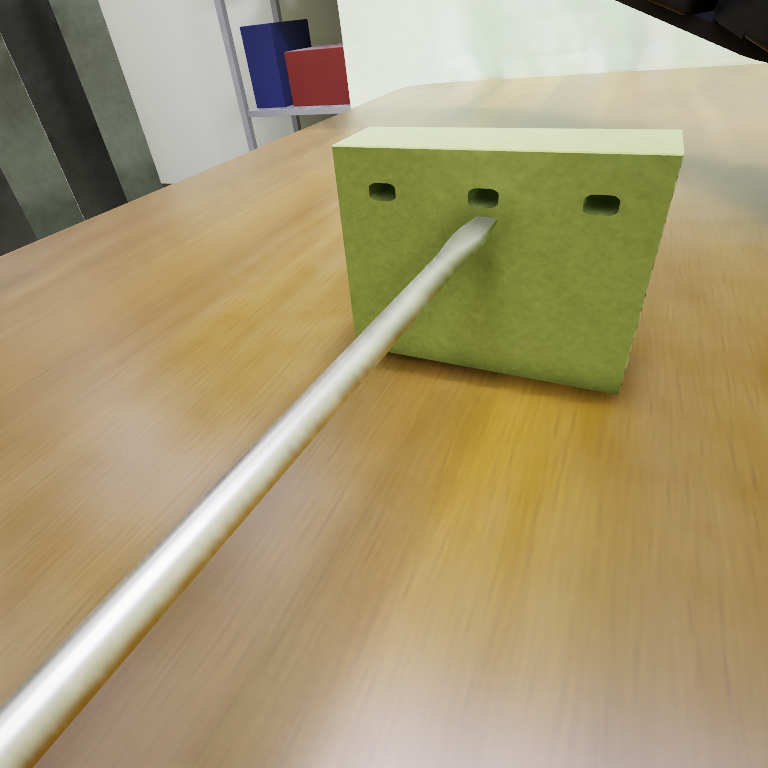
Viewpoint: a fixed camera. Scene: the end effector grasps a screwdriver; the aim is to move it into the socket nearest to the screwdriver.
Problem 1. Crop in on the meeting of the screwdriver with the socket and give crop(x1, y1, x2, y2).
crop(430, 150, 540, 260)
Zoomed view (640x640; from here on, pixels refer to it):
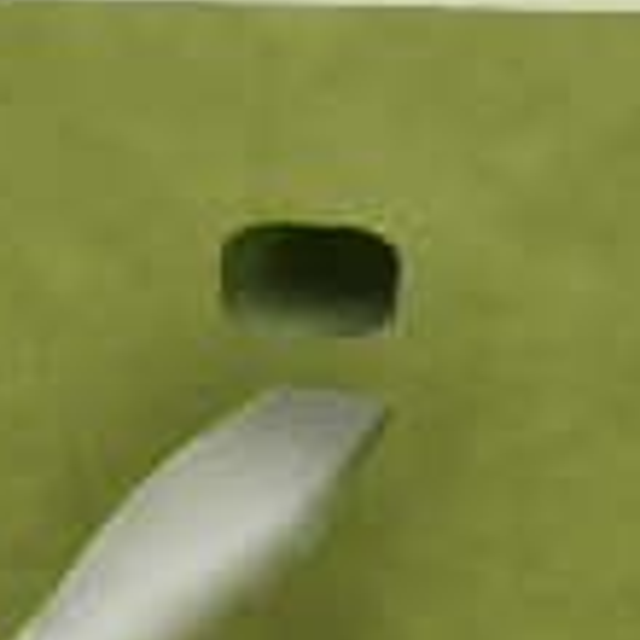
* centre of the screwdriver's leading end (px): (333, 401)
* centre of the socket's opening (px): (308, 280)
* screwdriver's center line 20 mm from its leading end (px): (140, 611)
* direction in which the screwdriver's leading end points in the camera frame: [0.46, -0.57, 0.68]
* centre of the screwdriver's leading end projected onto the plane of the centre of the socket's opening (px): (363, 361)
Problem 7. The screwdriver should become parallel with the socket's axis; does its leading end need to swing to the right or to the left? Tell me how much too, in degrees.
left, 4°
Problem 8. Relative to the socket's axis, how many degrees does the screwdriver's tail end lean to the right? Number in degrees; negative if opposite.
-4
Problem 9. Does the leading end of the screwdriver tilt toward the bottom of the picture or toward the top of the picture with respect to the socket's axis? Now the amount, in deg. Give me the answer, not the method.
up, 1°
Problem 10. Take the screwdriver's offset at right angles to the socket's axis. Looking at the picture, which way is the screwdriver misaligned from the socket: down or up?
Down
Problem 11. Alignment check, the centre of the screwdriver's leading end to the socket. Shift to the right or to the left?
left
